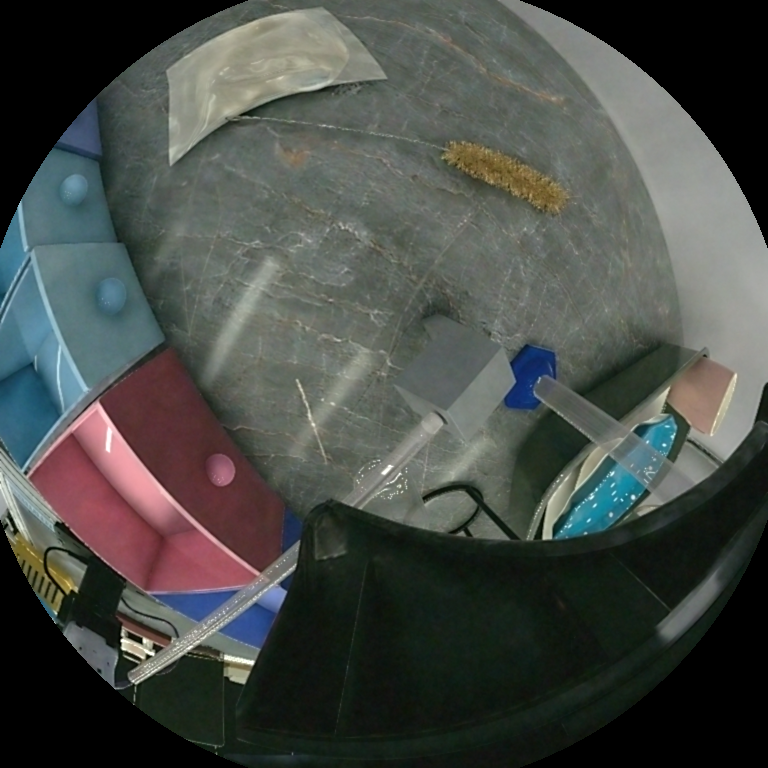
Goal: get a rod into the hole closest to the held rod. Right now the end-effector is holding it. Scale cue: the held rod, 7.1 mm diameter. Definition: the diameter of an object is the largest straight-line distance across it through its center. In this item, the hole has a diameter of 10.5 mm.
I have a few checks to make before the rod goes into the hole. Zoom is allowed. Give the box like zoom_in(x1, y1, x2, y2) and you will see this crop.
zoom_in(390, 380, 490, 480)
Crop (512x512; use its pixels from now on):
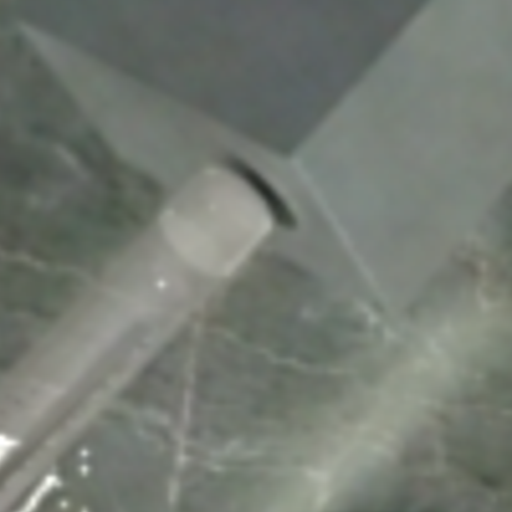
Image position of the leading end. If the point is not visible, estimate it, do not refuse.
[235, 201]
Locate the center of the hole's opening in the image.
[248, 184]
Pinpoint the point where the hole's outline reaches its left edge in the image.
[199, 138]
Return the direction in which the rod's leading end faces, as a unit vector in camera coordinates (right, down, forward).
[0.69, -0.62, 0.37]
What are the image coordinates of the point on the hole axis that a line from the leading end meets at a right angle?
[235, 199]
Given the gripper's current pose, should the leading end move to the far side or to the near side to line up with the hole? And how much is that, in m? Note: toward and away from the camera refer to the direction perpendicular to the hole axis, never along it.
0.000 m
